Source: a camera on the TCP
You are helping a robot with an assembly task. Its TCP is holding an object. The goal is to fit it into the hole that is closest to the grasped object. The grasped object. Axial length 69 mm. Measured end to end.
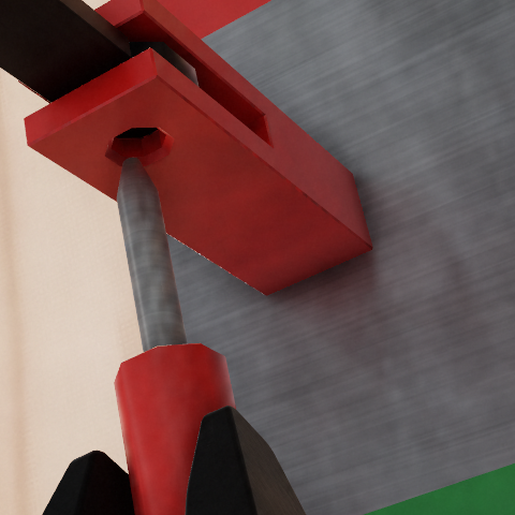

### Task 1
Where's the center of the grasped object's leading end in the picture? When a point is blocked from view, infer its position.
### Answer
(131, 161)

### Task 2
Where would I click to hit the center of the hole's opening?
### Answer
(139, 147)

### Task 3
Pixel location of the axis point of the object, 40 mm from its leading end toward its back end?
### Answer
(177, 416)

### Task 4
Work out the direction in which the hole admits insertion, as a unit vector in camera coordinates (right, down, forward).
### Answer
[-0.17, -0.88, 0.45]

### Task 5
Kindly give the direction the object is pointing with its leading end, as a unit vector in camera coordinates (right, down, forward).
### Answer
[-0.17, -0.87, 0.46]

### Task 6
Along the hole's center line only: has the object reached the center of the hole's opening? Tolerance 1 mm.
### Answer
yes

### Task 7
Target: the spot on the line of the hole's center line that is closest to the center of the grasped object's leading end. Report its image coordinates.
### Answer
(140, 150)

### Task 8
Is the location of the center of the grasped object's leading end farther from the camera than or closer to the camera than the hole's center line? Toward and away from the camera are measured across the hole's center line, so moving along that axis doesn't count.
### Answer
farther

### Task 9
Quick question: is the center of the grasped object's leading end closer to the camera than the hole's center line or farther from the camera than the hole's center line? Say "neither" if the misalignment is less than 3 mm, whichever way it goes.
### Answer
neither

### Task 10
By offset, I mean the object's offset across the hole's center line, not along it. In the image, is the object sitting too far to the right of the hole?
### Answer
No

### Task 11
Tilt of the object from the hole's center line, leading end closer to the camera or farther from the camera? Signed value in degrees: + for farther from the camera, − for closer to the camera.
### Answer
1

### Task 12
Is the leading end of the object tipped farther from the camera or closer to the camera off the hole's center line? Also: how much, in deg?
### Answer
farther, 1 degree

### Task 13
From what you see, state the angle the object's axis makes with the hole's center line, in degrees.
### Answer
1 degree
